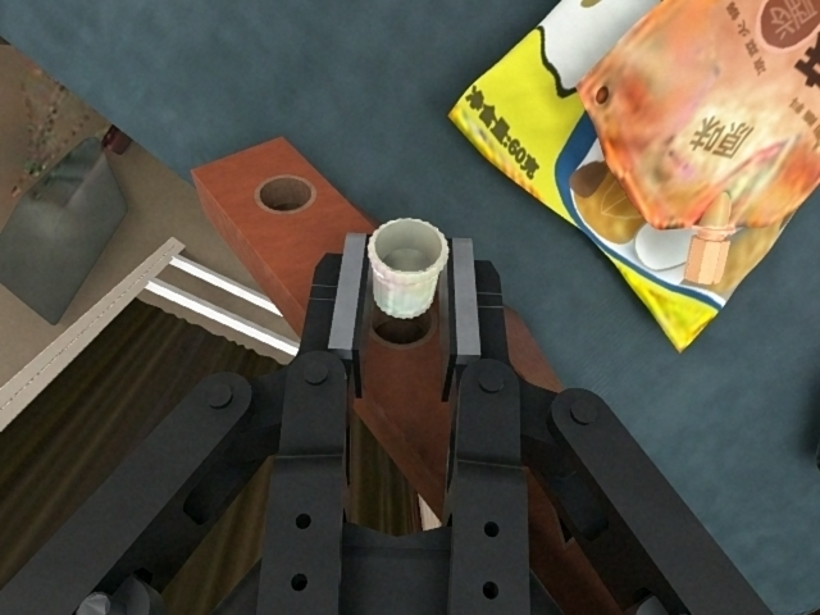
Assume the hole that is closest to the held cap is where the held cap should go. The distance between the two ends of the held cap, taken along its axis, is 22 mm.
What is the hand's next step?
Swing the held cap's back end 3° away from the camera, pivoting on its leading end. Move the held cap 1.7 mm away from the camera. Then guide it straight in.
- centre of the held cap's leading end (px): (403, 297)
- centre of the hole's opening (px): (400, 319)
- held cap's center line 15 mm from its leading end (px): (404, 262)
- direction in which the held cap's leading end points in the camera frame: [-0.04, 0.57, 0.82]
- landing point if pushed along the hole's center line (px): (401, 323)
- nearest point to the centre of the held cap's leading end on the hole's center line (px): (402, 292)
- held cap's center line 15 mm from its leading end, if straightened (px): (405, 260)
